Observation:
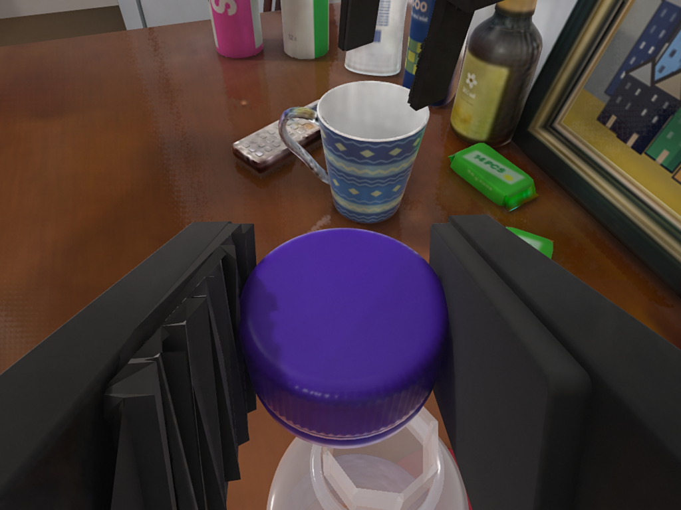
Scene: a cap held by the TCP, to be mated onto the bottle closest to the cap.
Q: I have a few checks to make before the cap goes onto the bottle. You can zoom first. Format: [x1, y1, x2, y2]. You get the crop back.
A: [150, 170, 490, 510]
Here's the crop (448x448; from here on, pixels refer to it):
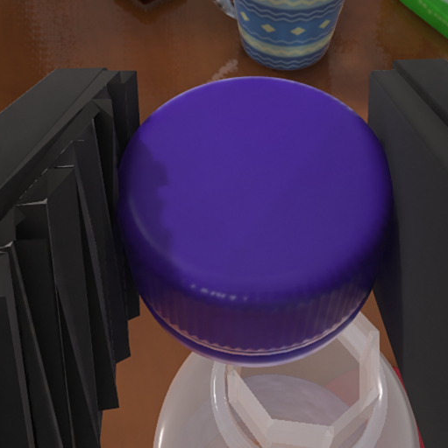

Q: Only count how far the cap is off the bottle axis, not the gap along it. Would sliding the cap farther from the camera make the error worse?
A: Yes
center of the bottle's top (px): [305, 352]
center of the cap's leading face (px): [254, 247]
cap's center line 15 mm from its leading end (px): [254, 176]
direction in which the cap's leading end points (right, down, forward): [0.00, 0.67, 0.75]
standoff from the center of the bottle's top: 28 mm
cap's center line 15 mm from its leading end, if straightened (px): [256, 176]
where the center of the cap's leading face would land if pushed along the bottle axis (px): [251, 337]
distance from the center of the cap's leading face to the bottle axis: 9 mm
